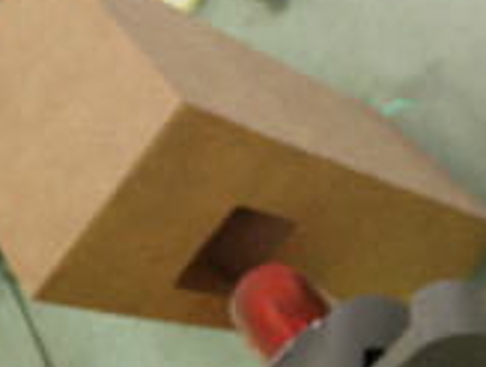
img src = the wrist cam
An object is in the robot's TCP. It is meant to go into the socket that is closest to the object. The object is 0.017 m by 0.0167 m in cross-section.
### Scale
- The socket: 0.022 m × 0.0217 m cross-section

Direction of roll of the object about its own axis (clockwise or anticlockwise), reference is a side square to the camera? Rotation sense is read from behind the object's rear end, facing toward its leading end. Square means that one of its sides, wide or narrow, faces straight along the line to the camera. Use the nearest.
anticlockwise
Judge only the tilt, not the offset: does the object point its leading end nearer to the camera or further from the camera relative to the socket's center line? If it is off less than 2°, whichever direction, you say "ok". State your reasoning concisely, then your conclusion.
If it were straight, the object would be seen about 61° from end-on
It's seen about 69° from end-on
Its rear end leans 69 - 61 = 8° further from the camera, so its leading end points nearer to the camera
Answer: nearer
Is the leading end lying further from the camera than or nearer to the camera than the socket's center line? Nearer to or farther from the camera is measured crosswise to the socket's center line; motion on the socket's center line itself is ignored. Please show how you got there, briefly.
Leading end at x=257, y=281, socket at x=236, y=254
Gap along the axis ≈ 4.4 mm
Pushed straight in, it lands at x=245, y=267
Its miss has a component of 16.2 px further from the camera
Scale that way ≈ 2.51 px/mm
Offset = 16.2 / 2.51 = 6.5 mm
Answer: further
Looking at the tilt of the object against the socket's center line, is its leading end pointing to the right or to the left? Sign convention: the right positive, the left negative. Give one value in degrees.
-1
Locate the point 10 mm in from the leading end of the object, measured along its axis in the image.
x=288, y=316
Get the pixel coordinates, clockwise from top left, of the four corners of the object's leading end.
x=224, y=291, x=260, y=258, x=288, y=272, x=255, y=303
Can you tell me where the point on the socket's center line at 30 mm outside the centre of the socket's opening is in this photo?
x=325, y=358
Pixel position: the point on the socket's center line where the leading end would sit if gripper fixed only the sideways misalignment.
x=248, y=268
